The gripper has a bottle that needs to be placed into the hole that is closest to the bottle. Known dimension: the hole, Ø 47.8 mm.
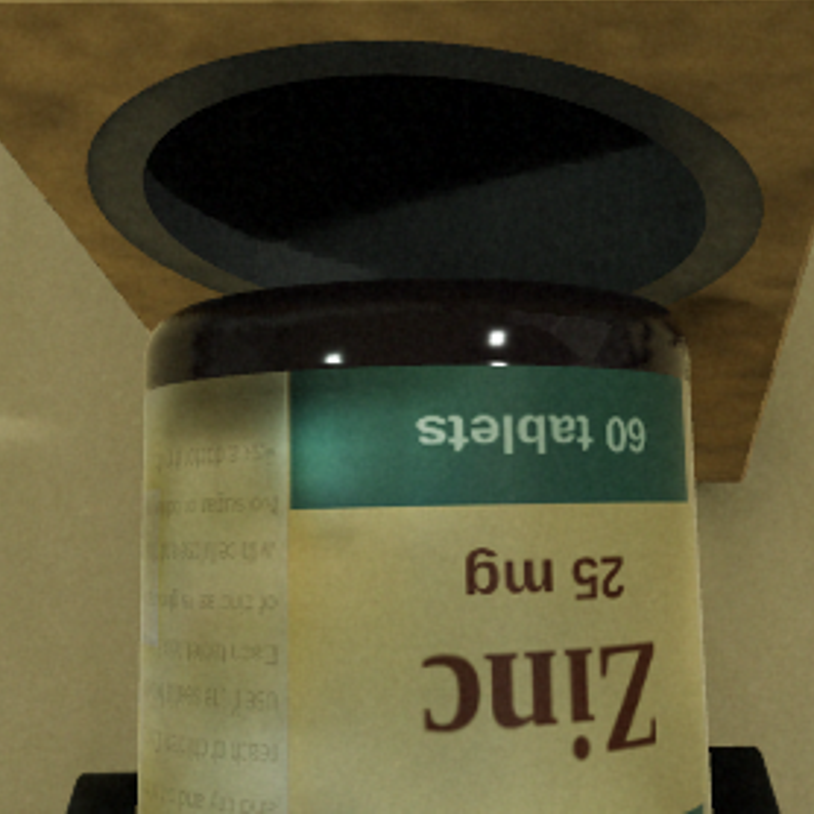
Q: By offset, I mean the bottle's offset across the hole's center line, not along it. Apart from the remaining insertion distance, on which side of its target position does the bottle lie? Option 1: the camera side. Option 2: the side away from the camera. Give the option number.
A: 2
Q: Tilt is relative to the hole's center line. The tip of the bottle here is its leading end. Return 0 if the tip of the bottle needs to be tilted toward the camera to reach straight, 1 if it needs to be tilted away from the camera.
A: 1
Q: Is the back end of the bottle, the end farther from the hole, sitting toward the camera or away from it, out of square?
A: Away from it
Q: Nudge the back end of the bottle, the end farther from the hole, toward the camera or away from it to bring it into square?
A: Toward the camera
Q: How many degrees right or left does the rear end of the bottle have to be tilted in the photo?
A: 5° left.
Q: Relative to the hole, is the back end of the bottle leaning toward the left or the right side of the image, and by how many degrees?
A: Toward the right side, 5 degrees
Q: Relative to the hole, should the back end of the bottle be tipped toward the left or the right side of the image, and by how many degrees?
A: Toward the left side, 5 degrees
